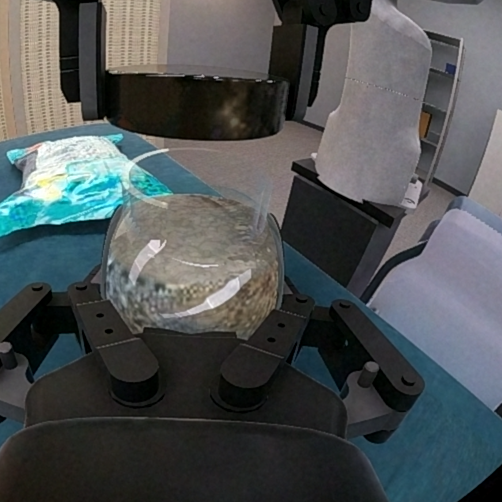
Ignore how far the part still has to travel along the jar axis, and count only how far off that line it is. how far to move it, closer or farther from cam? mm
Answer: closer, 2 mm
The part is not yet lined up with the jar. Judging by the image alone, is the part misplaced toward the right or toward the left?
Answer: Toward the left
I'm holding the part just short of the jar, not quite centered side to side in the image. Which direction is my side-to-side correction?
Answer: Rightward.
